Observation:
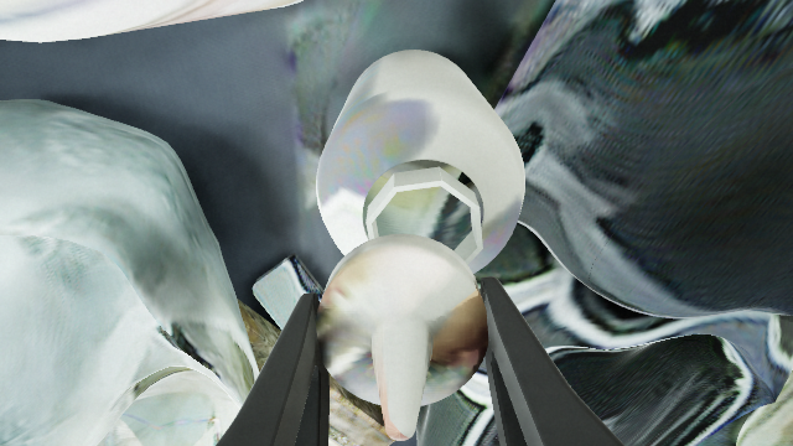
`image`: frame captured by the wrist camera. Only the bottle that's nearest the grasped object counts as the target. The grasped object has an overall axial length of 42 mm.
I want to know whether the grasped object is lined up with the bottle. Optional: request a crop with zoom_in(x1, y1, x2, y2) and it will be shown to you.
zoom_in(230, 66, 610, 446)
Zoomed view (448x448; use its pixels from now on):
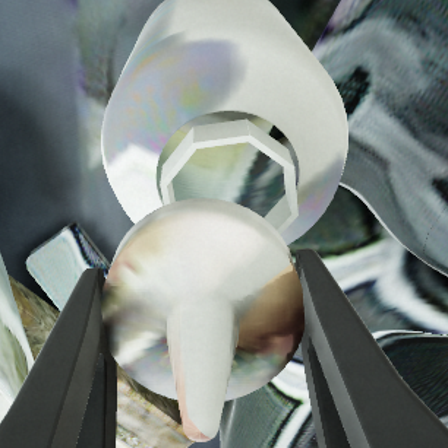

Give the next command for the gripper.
Swing the grasped object's rear end 8.4° away from the camera, pivoting on its leading end. Shift the grasped object 7.0 mm right and 9.1 mm toward the camera. Then guide it straight on.

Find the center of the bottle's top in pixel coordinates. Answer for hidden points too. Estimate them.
(230, 200)

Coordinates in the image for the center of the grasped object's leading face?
(202, 283)

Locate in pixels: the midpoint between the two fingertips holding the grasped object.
(200, 275)

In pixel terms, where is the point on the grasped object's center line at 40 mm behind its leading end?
(200, 423)

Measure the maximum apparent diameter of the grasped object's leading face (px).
185 px

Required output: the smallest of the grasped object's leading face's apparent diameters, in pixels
165 px

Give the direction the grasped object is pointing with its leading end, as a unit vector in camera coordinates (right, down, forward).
[0.02, -0.31, 0.95]

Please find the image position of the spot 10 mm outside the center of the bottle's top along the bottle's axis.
(233, 223)

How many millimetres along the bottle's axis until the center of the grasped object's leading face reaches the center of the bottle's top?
17.7 mm

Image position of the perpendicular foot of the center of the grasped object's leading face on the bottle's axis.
(235, 242)

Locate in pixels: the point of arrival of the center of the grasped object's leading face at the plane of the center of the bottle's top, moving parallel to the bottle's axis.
(201, 237)
